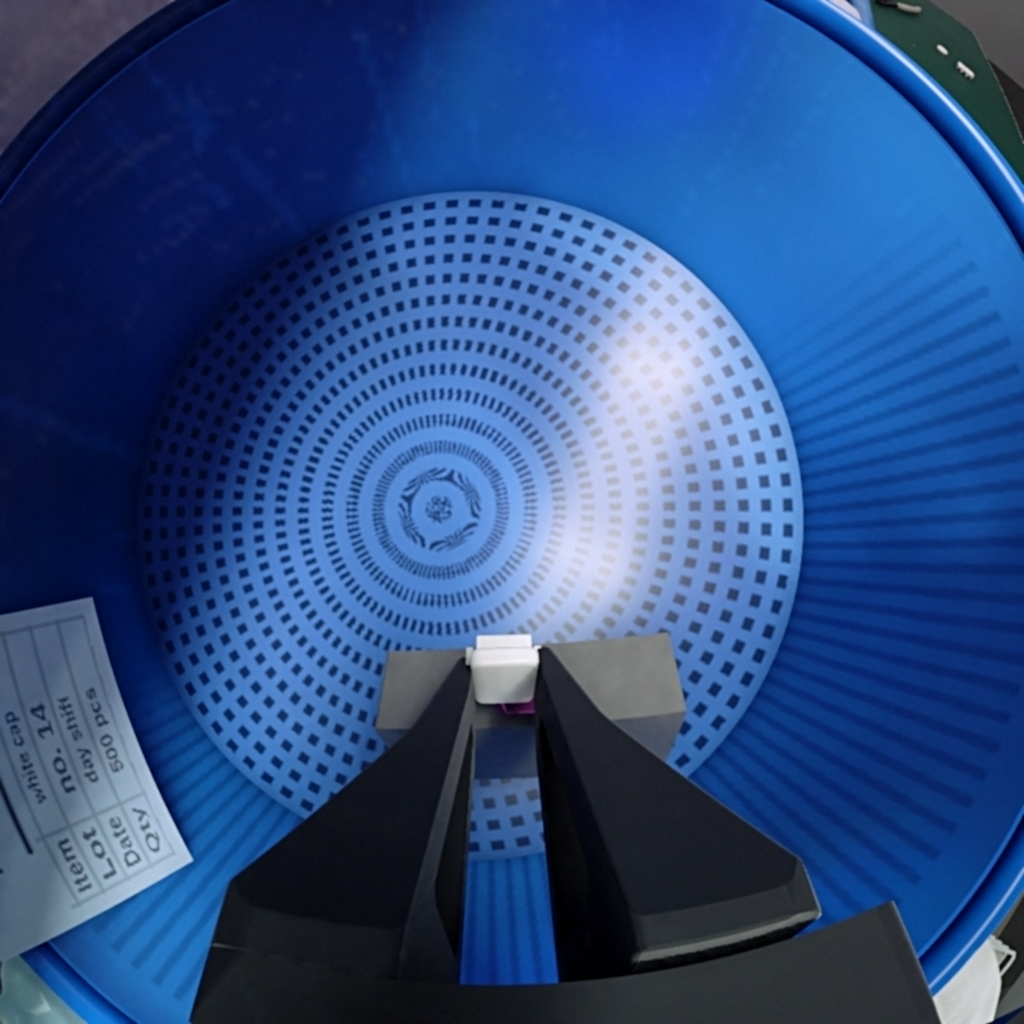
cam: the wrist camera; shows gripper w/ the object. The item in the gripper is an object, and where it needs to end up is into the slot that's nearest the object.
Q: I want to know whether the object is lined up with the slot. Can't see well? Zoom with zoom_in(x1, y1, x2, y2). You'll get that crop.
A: zoom_in(400, 560, 620, 780)
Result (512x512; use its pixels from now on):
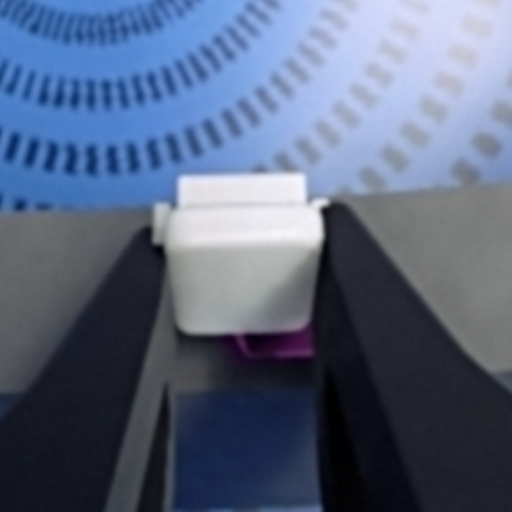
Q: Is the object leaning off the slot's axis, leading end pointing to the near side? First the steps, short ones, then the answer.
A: If it were straight, the object would be seen about 30° from end-on
It's seen about 21° from end-on
Its tail end leans 30 - 21 = 9° to the near side, so its leading end points to the far side
Final answer: no
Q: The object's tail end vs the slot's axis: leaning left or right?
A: right
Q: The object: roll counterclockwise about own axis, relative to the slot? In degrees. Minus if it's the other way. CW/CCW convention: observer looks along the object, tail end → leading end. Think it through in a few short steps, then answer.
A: Across its leading end, its midline runs from (178, 306) to (305, 303)
Matched to the slot, that would run from (178, 305) to (305, 305)
So it's rolled about 2° counterclockwise
Final answer: 2
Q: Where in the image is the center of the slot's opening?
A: (312, 322)
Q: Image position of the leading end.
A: (241, 305)
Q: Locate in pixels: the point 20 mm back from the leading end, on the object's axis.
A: (242, 224)
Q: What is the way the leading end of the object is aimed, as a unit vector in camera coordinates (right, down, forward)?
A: [-0.02, 0.66, 0.75]
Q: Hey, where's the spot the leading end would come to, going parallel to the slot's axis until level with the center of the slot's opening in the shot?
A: (247, 327)
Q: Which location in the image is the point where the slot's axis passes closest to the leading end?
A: (309, 300)
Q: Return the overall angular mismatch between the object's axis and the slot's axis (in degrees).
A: 11°
